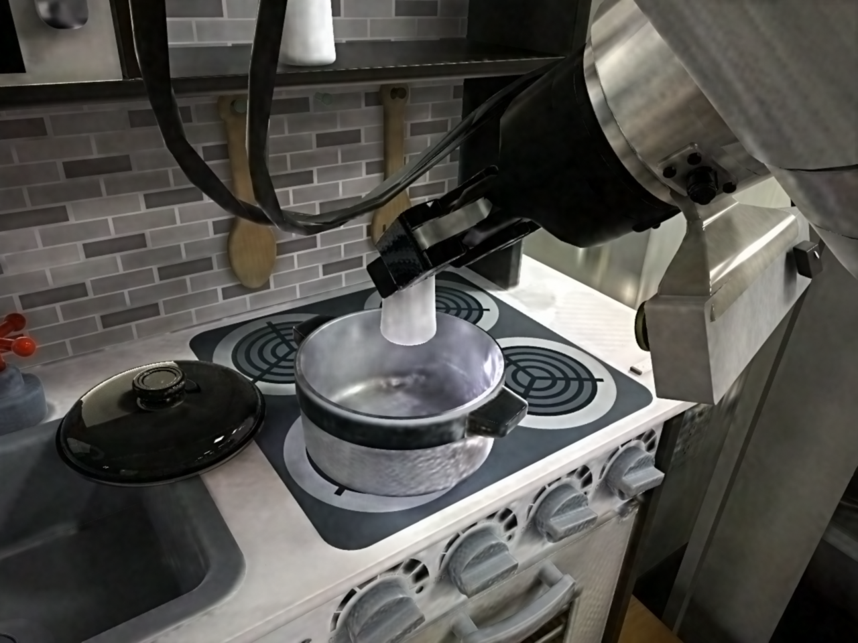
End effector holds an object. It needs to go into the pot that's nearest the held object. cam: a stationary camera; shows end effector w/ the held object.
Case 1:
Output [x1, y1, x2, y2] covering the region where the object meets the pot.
[100, 140, 520, 560]
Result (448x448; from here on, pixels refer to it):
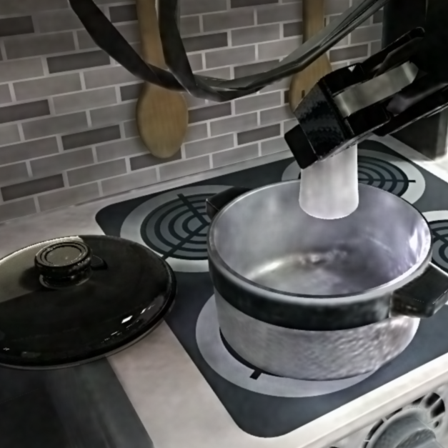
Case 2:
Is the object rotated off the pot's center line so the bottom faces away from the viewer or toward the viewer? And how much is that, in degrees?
0°
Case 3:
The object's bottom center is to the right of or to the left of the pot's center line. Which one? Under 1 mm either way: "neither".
Right
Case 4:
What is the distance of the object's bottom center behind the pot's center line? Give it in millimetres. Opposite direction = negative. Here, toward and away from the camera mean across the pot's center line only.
23.6
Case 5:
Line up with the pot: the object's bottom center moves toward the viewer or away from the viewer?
Toward
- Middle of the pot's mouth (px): (320, 229)
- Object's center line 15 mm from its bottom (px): (329, 183)
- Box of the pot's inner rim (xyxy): [214, 180, 425, 293]
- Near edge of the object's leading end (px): (328, 220)
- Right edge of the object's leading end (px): (357, 206)
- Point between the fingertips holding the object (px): (318, 142)
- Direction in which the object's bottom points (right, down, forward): [-0.03, 0.87, 0.49]
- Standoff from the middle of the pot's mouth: 1.4 mm
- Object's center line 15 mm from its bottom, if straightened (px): (329, 183)
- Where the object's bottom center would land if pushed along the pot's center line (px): (328, 207)
